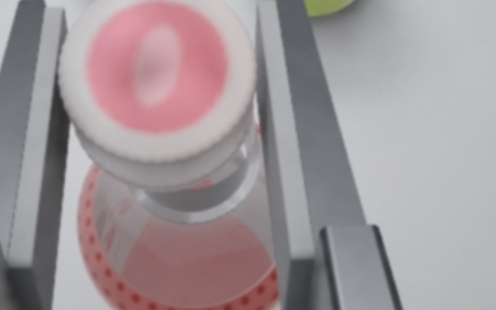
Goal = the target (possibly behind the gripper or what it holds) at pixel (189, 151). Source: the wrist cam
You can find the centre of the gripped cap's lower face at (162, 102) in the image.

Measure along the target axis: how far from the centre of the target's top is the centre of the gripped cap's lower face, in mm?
42 mm

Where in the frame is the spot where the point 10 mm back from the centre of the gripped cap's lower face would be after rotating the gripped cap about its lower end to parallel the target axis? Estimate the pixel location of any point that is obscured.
(159, 78)

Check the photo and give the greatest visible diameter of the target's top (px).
142

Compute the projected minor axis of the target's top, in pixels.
136

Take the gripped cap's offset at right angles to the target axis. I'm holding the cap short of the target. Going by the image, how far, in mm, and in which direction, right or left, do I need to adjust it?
5 mm, right

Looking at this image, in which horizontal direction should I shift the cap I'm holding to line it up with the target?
To the right.

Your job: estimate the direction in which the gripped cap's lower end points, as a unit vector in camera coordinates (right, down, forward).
[0.01, 0.39, 0.92]

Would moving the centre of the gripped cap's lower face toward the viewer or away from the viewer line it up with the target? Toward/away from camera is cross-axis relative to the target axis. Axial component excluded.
away

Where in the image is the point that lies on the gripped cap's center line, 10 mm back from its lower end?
(159, 82)

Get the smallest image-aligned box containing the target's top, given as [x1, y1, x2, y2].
[118, 86, 260, 222]

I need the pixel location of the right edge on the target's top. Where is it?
(261, 146)

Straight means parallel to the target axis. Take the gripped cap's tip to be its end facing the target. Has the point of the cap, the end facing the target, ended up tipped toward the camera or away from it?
Away from it

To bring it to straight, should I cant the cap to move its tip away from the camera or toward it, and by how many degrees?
Tip toward the camera, 4.0°

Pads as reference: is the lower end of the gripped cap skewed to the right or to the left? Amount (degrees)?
0.3° right

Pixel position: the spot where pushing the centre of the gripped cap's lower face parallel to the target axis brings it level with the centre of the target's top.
(170, 176)
